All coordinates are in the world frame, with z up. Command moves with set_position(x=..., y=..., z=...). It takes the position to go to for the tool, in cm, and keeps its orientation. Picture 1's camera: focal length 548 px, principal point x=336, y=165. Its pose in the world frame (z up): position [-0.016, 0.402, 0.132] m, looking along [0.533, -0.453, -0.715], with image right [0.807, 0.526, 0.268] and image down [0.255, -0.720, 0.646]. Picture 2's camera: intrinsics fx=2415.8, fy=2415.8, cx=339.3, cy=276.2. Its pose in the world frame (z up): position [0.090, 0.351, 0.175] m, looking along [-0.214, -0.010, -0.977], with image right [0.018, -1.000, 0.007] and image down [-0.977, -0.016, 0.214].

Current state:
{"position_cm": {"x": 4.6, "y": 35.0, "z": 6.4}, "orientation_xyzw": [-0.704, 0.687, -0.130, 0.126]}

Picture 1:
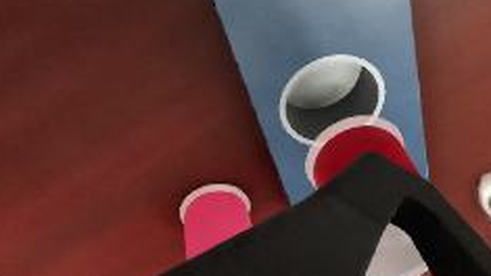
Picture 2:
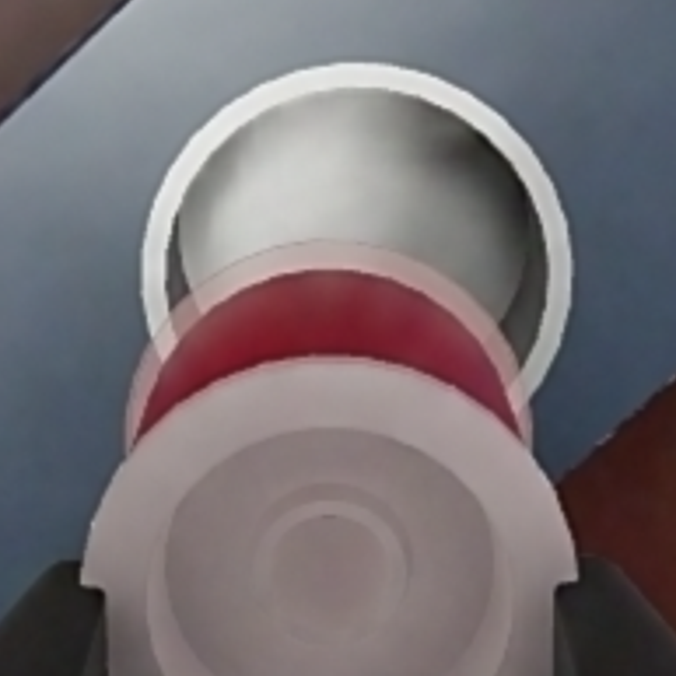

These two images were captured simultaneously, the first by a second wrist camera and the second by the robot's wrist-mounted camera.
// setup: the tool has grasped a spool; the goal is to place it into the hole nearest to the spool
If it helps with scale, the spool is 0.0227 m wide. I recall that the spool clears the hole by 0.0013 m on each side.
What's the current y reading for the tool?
35.0
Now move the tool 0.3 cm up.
set_position(x=4.6, y=35.0, z=6.7)
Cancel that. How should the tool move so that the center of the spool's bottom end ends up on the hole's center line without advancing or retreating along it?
set_position(x=5.0, y=34.8, z=6.4)
